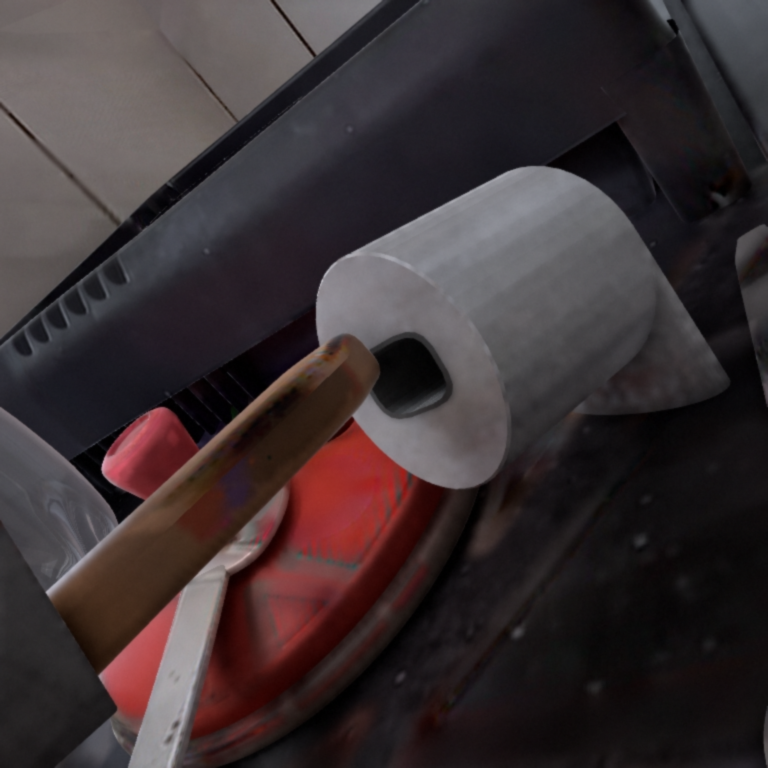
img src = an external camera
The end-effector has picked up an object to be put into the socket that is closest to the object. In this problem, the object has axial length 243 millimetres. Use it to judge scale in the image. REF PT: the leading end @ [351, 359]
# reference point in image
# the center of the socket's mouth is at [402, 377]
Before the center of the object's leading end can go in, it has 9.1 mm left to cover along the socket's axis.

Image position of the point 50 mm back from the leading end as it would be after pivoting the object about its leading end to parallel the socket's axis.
[158, 479]
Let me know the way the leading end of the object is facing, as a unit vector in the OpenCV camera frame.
[0.54, -0.58, 0.61]
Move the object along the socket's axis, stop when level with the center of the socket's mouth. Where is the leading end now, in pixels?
[380, 341]
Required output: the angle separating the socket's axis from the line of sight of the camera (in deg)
56°
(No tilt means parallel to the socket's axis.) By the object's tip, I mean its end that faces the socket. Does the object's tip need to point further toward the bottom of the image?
Yes
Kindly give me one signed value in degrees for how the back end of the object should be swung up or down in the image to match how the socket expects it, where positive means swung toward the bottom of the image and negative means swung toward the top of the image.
-10°
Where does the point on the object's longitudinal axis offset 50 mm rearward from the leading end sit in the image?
[197, 512]
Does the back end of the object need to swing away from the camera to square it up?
Yes
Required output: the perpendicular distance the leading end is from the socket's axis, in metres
0.010 m
